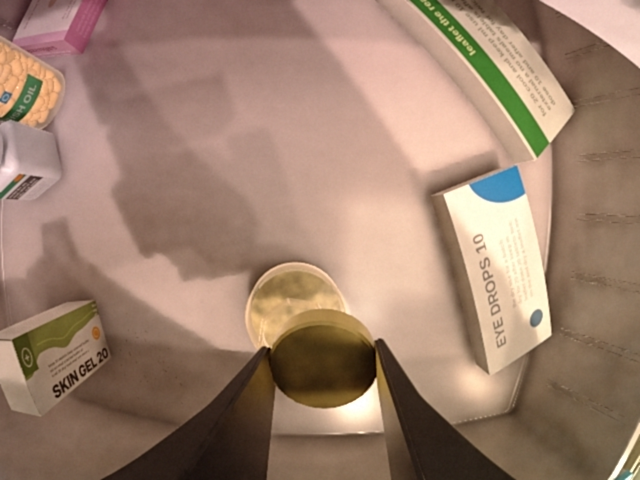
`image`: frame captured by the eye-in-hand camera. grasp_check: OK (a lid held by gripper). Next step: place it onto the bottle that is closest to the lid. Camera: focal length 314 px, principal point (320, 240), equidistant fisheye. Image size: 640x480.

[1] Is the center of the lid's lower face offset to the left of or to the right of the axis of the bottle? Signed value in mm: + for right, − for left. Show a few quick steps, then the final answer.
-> Leading end at (323, 354), bottle at (297, 339)
Gap along the axis ≈ 12.0 mm
Pushed straight on, it lands at (321, 341)
Its miss has a component of 23.4 px right
Scale that way ≈ 2.55 px/mm
Offset = 23.4 / 2.55 = 9.2 mm
=> 9.2

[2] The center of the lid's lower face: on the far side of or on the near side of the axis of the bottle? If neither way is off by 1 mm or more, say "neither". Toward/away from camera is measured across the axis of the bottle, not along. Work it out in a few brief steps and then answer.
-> Leading end at (323, 354), bottle at (297, 339)
Gap along the axis ≈ 12.0 mm
Pushed straight on, it lands at (321, 341)
Its miss has a component of 5.6 px to the far side
Scale that way ≈ 2.32 px/mm
Offset = 5.6 / 2.32 = 2.4 mm
=> Far side

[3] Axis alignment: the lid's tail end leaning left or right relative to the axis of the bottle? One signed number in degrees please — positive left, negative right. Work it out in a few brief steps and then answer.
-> Leading end at (323, 354)
10 mm back along its center line: (322, 370)
If it were straight, that would be at (326, 367)
The difference has a component of 4.5 px left
At about 3.04 px/mm, that's 4.5 / 3.04 = 1.5 mm
Its tail end leans asin(1.5 / 10) = 9° that way, so its leading end points right
=> 9

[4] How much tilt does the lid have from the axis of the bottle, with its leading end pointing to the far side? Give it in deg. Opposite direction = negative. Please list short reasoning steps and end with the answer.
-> Leading end at (323, 354)
10 mm back along its center line: (322, 370)
If it were straight, that would be at (326, 367)
The difference has a component of 3.1 px to the far side
At about 2.61 px/mm, that's 3.1 / 2.61 = 1.2 mm
Its tail end leans asin(1.2 / 10) = 7° that way, so its leading end points to the near side
=> -7

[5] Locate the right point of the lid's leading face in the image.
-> (375, 350)

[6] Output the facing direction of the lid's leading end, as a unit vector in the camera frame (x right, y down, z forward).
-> [0.05, -0.21, 0.98]
